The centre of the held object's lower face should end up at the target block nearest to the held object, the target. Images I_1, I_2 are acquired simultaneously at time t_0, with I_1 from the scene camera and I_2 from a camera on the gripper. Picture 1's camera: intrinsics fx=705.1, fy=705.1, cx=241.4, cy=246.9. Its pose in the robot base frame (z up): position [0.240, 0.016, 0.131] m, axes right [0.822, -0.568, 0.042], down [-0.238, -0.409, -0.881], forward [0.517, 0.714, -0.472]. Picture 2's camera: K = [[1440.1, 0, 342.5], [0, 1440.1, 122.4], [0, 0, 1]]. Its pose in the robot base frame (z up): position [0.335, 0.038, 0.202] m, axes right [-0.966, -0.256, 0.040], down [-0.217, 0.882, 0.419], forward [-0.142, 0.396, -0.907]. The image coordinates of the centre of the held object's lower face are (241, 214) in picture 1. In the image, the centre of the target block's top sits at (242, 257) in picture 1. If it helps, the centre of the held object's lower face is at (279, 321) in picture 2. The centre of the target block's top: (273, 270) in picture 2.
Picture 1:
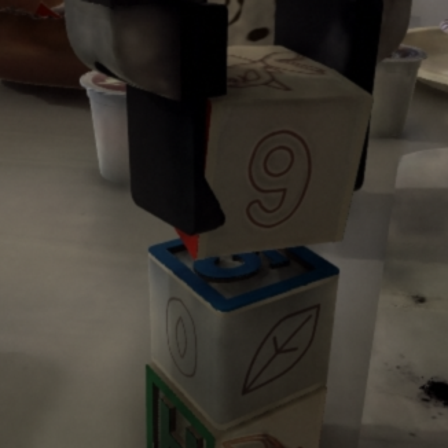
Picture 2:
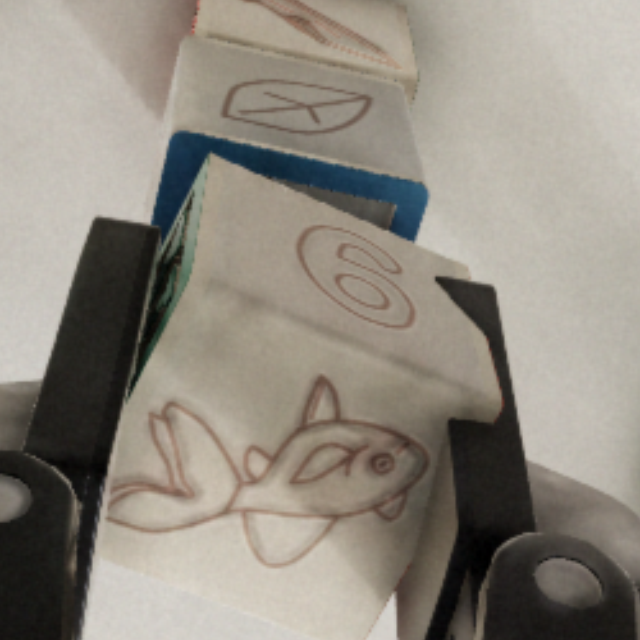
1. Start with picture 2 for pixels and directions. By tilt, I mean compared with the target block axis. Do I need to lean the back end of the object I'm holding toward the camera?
No.
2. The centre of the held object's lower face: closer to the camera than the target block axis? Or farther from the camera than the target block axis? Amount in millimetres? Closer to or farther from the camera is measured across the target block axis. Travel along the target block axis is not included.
0.3 mm farther
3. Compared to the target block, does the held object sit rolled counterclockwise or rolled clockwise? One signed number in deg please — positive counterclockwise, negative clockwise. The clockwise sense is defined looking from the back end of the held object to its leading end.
-12
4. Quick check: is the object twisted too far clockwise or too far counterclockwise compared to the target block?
clockwise
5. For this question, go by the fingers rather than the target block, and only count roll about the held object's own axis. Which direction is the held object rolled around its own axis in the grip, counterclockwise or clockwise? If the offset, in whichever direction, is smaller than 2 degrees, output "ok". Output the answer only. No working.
Clockwise
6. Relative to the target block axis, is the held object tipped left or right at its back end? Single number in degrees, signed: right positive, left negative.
0
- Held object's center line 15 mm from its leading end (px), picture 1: (250, 144)
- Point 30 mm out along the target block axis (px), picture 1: (249, 118)
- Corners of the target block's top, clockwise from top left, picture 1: (144, 246), (259, 215), (343, 270), (220, 312)
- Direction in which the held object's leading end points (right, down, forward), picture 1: [-0.11, 0.85, 0.52]
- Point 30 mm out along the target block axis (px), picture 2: (272, 432)
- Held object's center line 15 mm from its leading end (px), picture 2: (278, 392)
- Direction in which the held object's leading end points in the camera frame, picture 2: [-0.04, -0.33, 0.94]
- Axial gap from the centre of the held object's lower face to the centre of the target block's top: 10.2 mm
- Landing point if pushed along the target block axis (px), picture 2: (279, 273)
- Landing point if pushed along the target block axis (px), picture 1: (239, 258)
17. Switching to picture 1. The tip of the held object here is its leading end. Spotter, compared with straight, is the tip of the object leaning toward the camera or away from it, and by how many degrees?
Away from the camera, 3°
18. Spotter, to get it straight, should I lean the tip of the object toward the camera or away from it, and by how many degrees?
Toward the camera, 3°
